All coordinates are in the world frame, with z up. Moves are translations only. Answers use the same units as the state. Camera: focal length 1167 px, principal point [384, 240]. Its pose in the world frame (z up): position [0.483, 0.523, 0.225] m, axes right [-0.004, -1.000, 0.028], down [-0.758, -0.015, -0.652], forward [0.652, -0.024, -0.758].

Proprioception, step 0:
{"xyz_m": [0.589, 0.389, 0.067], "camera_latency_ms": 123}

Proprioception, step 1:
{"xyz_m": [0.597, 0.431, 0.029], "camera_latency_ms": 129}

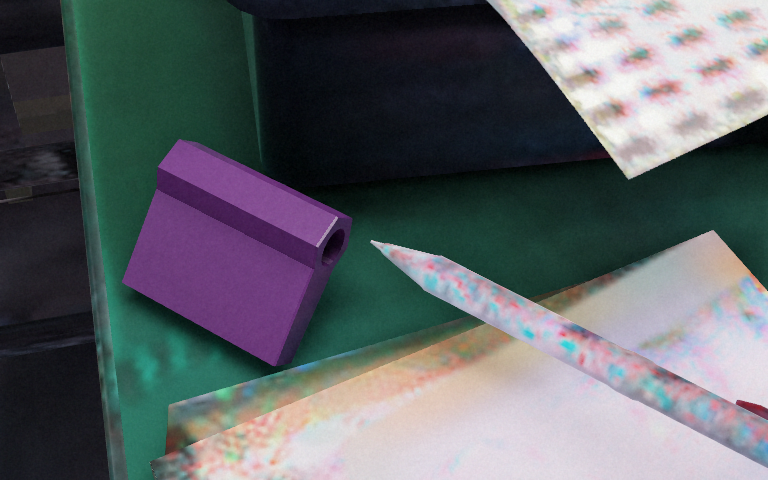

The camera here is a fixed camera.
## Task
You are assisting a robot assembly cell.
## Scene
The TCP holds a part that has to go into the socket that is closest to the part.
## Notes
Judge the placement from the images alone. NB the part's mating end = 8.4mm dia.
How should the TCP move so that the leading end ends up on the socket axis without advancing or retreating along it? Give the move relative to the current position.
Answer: [-0.003, 0.002, -0.004]
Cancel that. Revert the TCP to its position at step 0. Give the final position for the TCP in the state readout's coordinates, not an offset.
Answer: [0.589, 0.389, 0.067]
